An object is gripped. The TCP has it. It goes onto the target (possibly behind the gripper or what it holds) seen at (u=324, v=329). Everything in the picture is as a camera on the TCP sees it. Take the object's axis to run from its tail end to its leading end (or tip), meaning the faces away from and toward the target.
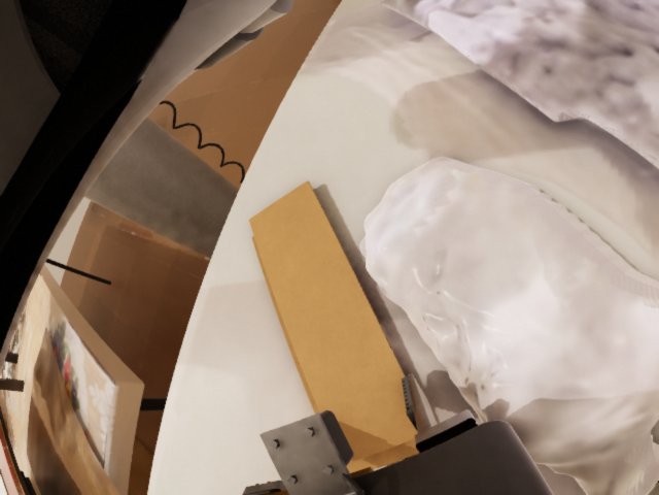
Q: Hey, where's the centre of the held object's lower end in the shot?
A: (324, 310)
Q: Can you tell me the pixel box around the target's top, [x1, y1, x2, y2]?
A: [251, 198, 429, 479]
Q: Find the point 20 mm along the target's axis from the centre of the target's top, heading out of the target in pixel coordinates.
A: (312, 327)
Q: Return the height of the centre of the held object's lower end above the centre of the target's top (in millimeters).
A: 3.5 mm
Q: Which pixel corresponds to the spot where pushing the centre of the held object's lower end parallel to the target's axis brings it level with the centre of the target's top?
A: (326, 311)
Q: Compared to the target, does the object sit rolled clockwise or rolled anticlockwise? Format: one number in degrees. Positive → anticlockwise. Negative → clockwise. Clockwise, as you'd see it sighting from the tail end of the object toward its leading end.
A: 0
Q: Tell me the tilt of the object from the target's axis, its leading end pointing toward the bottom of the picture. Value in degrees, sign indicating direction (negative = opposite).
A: -1
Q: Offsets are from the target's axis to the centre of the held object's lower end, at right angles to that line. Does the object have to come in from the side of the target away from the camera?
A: Yes
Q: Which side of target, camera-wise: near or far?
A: Far.
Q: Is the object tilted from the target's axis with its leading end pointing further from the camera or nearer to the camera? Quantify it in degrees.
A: further, 1 degree
